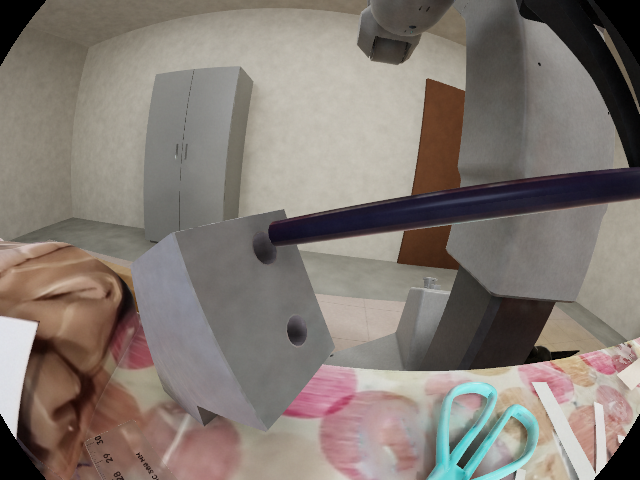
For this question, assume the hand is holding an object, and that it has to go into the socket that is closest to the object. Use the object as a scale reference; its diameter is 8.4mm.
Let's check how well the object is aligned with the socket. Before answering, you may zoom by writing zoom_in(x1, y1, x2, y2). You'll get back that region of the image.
zoom_in(230, 170, 370, 310)
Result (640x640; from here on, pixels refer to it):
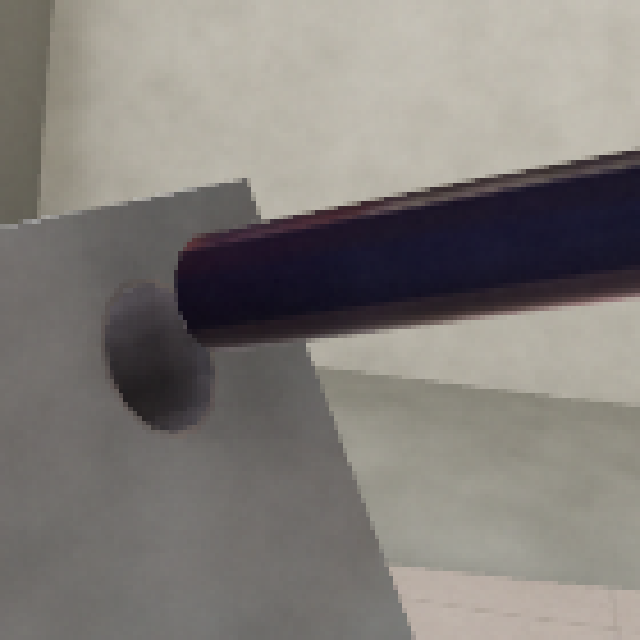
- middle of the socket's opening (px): x=161, y=357
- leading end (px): x=209, y=293
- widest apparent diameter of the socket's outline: 151 px
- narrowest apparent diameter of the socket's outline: 101 px
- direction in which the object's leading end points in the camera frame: [-0.86, 0.11, 0.50]
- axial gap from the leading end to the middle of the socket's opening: 5.8 mm
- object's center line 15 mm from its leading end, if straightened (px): x=386, y=226
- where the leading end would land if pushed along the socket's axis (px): x=151, y=315
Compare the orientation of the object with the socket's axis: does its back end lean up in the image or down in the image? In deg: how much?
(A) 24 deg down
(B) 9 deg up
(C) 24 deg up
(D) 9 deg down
D
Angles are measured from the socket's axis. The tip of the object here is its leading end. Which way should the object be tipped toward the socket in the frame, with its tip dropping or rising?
dropping
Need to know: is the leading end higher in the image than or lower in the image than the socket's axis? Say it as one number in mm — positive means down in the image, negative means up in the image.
-3.1
